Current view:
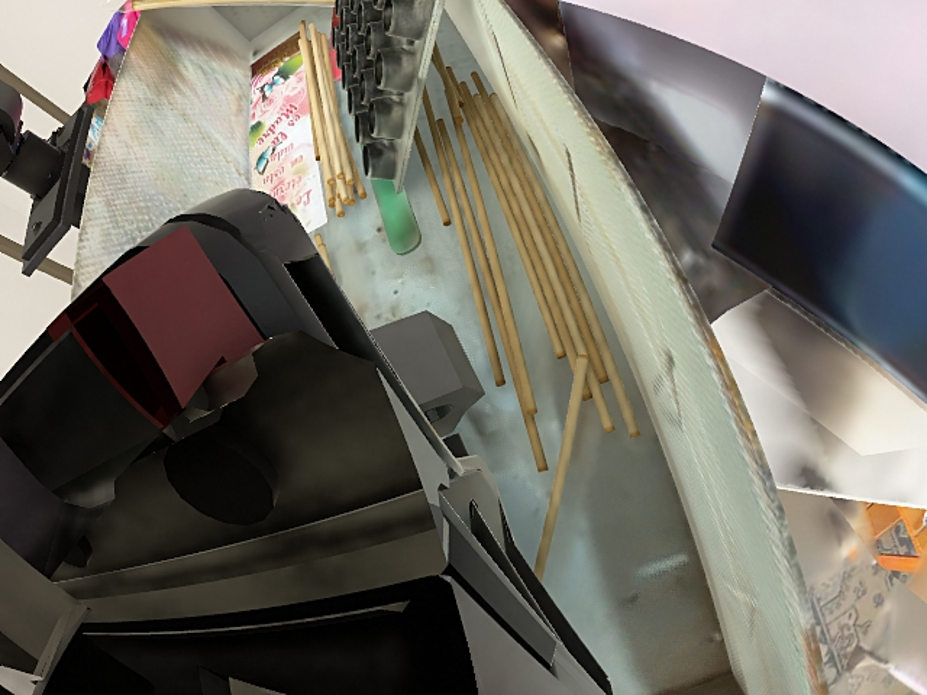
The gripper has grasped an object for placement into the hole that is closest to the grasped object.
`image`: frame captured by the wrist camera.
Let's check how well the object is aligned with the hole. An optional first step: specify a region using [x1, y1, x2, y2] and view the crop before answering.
[370, 350, 520, 500]
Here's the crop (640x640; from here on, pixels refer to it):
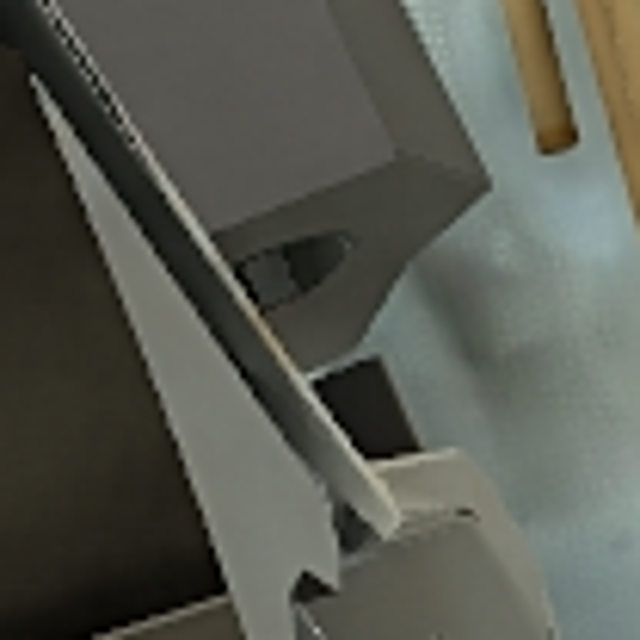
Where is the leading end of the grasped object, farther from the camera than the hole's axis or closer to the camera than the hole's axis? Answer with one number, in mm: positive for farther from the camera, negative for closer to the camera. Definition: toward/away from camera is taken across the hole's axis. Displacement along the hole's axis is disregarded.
9
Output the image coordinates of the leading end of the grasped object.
(312, 387)
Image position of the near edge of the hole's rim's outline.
(252, 258)
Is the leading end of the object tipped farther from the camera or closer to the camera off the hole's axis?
Closer
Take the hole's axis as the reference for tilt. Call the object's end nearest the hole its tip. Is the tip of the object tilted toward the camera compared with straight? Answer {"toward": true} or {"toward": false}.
{"toward": true}
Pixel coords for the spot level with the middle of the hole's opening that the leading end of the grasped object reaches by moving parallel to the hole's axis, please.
(280, 314)
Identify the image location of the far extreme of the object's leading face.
(315, 392)
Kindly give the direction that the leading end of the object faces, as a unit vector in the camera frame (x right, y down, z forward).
[-0.42, -0.88, 0.23]
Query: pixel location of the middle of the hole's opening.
(263, 283)
